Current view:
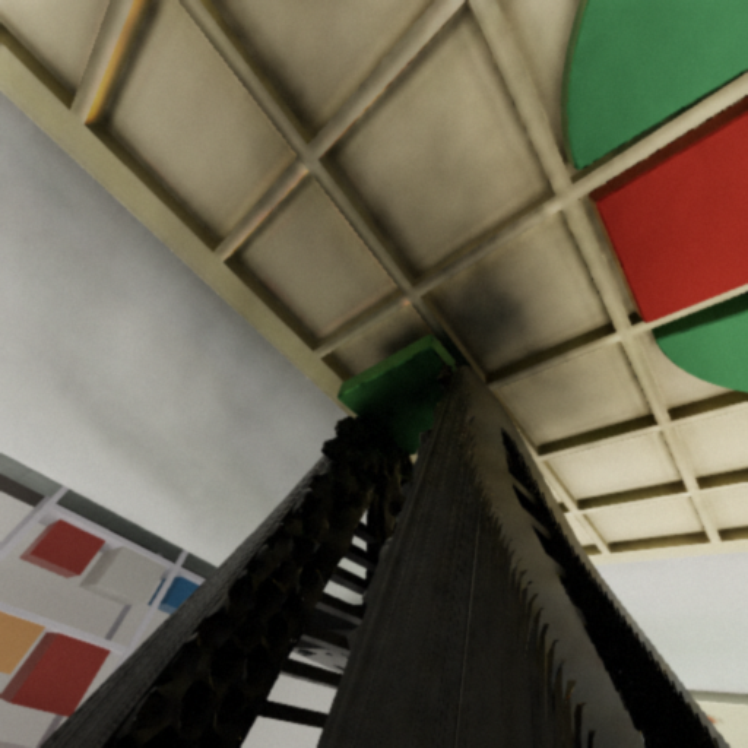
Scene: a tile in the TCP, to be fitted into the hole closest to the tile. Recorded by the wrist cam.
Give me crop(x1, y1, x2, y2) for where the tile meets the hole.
crop(260, 190, 600, 530)
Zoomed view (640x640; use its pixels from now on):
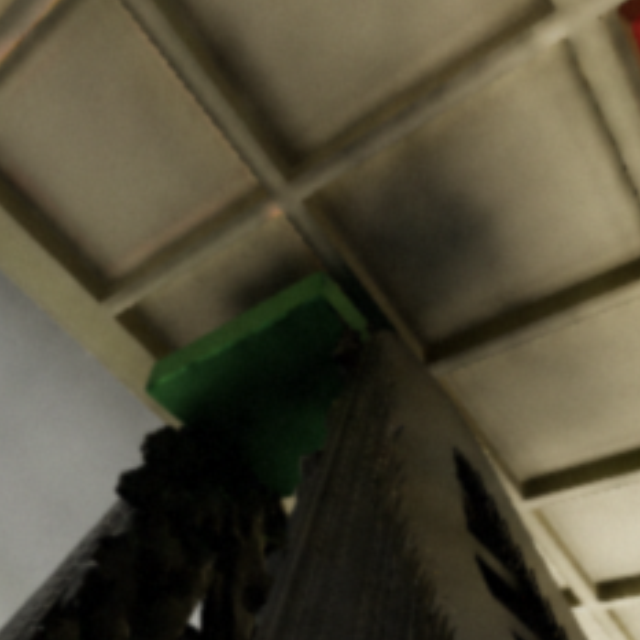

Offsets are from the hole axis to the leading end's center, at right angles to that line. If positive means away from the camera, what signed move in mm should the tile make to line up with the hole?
-1.6 mm

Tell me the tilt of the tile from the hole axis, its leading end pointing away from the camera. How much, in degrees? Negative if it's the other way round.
-1

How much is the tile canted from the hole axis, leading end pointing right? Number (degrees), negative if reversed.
-1

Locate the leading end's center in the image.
x=295, y=387

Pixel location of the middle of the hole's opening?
x=257, y=345

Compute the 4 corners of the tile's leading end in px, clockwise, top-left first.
x=150, y=364, x=322, y=266, x=445, y=412, x=275, y=476

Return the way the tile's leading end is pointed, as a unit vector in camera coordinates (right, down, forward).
[0.16, -0.66, 0.73]

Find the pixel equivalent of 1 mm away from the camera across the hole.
5.9

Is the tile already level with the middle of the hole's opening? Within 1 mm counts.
no

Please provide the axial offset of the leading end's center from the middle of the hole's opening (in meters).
0.0049 m

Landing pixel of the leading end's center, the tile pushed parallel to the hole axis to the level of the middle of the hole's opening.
x=298, y=361

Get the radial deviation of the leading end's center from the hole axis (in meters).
0.0059 m
